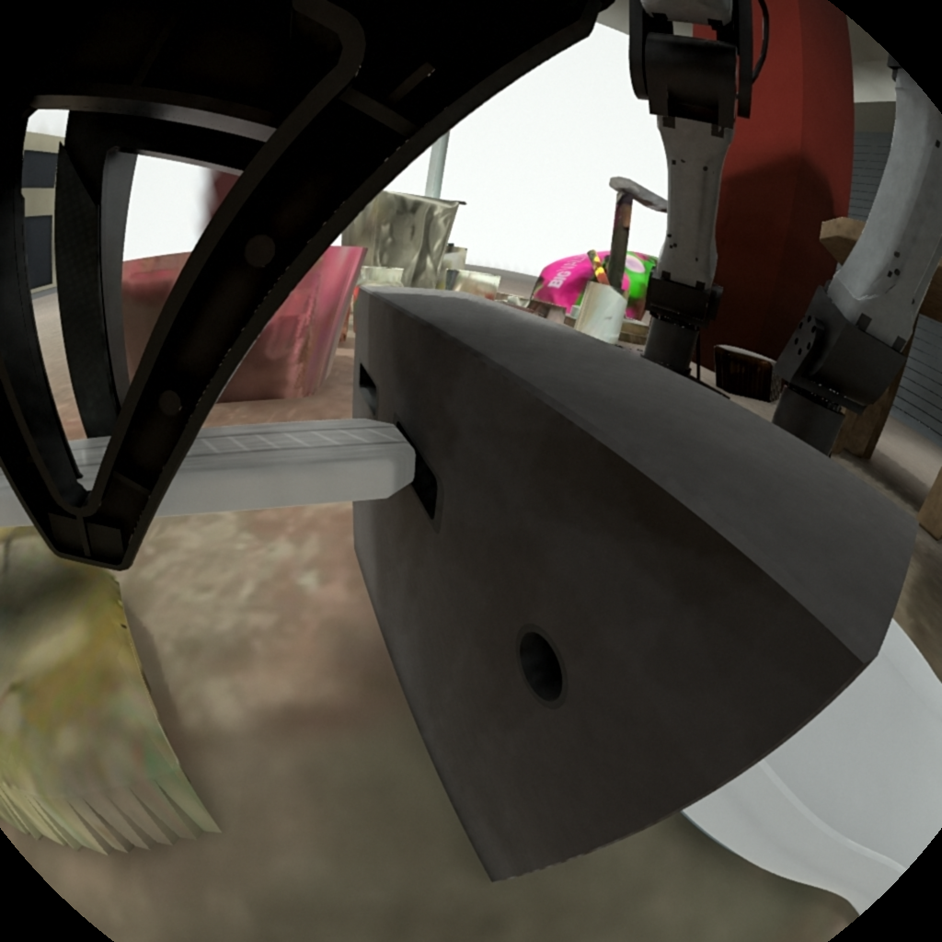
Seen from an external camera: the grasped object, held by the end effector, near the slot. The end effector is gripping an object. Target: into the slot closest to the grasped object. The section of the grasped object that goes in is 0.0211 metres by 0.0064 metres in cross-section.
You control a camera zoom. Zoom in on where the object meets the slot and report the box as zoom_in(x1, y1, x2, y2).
zoom_in(50, 230, 520, 700)
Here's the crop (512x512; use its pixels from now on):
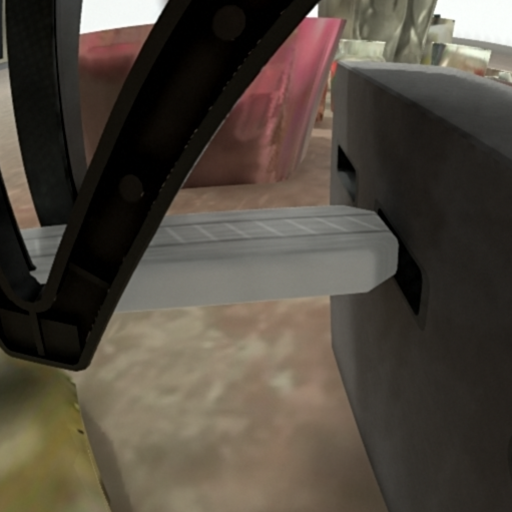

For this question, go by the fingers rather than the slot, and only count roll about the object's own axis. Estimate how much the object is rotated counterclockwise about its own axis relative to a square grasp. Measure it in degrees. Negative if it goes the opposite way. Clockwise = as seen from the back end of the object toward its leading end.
5

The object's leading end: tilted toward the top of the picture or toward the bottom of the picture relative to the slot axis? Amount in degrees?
1° down

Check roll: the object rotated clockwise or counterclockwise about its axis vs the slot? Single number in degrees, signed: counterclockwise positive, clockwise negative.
6

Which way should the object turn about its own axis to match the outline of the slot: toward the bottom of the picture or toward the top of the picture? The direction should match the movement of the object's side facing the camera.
Down

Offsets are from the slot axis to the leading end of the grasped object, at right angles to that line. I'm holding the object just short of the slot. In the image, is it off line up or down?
up

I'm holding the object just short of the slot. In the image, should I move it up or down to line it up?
down

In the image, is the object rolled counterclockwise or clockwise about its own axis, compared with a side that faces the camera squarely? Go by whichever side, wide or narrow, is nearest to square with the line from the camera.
Clockwise

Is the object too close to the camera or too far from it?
Too far

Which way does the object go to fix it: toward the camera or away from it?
Toward the camera, 2 mm.

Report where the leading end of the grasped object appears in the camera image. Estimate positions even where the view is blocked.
(387, 241)

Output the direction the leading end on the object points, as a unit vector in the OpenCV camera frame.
[0.91, -0.07, 0.41]

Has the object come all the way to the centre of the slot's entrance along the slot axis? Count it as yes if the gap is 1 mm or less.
Yes

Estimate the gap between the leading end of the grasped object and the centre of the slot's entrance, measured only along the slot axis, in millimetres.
1

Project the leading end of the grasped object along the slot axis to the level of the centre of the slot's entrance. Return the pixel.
(390, 241)

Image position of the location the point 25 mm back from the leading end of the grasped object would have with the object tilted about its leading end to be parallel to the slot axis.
(220, 256)
